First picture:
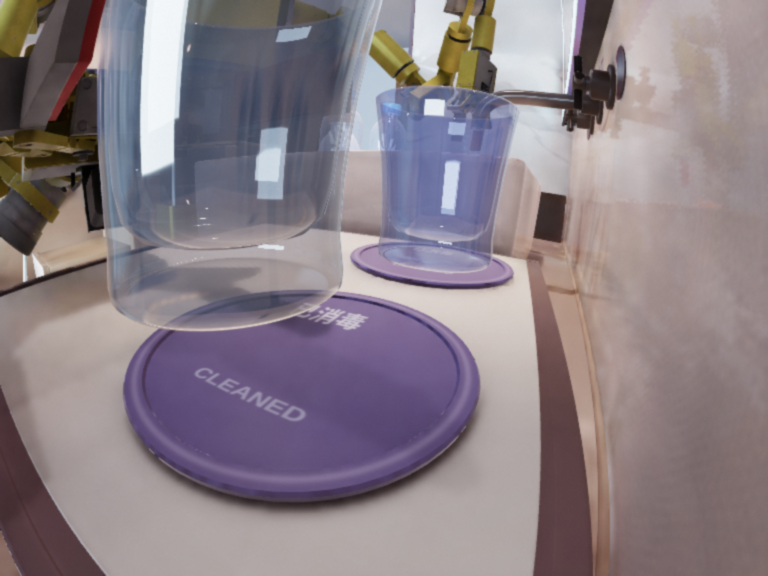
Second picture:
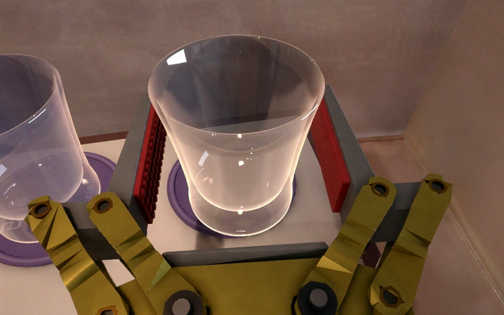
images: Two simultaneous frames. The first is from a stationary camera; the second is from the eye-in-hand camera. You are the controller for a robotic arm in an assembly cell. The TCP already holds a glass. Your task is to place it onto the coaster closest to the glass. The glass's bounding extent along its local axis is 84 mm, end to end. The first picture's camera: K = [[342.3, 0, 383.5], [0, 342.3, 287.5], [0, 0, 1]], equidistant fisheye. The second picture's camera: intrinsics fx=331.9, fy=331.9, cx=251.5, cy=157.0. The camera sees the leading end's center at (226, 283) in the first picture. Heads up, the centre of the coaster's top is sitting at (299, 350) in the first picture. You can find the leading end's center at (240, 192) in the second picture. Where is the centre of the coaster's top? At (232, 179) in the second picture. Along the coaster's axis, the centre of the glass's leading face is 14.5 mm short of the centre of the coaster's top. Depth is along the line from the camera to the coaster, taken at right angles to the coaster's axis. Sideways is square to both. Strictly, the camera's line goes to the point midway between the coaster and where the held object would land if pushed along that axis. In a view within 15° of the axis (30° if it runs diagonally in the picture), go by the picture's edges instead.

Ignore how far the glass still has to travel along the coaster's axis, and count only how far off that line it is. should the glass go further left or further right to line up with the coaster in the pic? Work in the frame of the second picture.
further left

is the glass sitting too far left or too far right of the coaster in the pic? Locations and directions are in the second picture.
too far right

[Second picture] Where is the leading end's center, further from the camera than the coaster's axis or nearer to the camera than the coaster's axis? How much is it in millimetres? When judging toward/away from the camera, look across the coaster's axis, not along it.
22 mm nearer

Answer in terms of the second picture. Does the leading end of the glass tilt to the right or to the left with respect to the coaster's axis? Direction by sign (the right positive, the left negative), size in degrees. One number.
0
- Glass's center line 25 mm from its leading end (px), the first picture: (223, 187)
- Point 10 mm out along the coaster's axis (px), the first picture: (297, 314)
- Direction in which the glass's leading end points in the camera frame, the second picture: [-0.01, 0.67, 0.74]
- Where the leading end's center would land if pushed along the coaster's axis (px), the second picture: (241, 205)
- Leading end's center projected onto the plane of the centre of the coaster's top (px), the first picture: (231, 332)
